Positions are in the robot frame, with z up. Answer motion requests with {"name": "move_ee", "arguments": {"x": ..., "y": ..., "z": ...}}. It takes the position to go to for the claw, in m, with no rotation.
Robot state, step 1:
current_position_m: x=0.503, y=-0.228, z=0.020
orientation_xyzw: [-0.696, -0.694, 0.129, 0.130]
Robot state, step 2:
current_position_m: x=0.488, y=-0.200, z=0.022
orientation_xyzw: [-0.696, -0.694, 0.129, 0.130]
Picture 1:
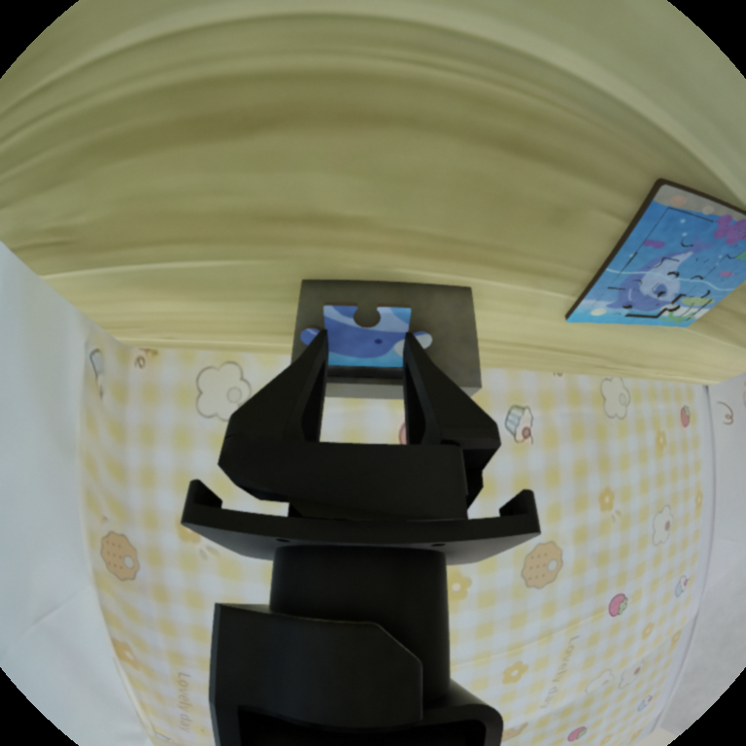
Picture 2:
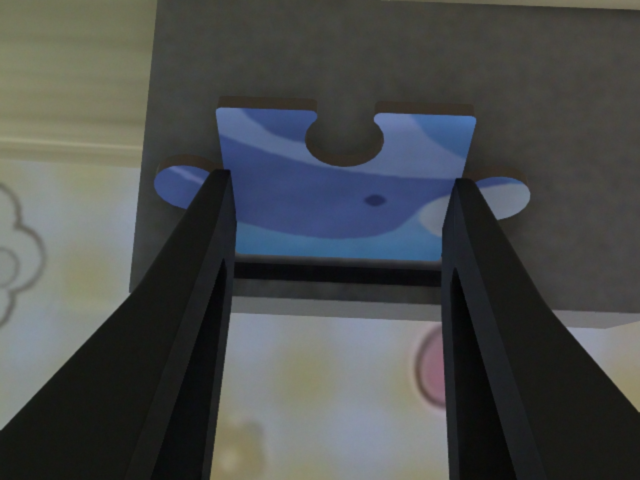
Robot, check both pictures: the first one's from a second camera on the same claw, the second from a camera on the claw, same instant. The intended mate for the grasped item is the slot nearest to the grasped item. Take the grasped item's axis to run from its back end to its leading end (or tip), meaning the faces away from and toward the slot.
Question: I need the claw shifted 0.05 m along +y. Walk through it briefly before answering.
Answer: Now at x=0.488, y=-0.200, z=0.022
Move by x=0.000, y=0.050, z=0.000
x: 0.488 + 0.000 = 0.488
y: -0.200 + 0.050 = -0.150
z: 0.022 + 0.000 = 0.022
So: {"name": "move_ee", "arguments": {"x": 0.488, "y": -0.150, "z": 0.022}}

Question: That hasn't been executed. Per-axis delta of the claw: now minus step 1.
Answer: x=-0.015, y=0.028, z=0.002

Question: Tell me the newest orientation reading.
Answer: [-0.696, -0.694, 0.129, 0.130]
